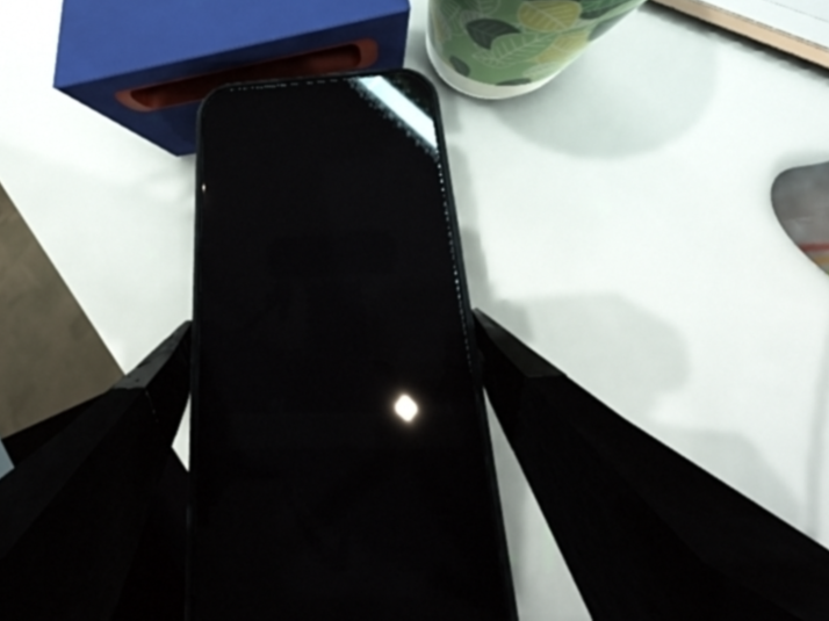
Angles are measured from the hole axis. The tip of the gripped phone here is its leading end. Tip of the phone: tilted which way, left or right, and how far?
2.8° to the right
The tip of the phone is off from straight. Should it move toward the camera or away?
away
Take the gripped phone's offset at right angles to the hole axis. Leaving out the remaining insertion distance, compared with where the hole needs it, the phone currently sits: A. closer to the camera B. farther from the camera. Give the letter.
A
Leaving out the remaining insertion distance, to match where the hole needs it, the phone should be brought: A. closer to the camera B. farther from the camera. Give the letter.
B
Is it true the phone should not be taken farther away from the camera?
No
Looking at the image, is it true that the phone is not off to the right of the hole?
No
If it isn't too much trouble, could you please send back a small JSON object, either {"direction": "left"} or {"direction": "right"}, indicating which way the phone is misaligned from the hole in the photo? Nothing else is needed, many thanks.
{"direction": "right"}
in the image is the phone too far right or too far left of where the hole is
too far right
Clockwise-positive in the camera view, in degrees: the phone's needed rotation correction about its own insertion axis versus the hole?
-5.8°
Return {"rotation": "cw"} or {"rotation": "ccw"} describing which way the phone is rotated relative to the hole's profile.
{"rotation": "cw"}
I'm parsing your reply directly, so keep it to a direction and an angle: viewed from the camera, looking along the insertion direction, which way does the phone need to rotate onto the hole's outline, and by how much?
counterclockwise 5.8°
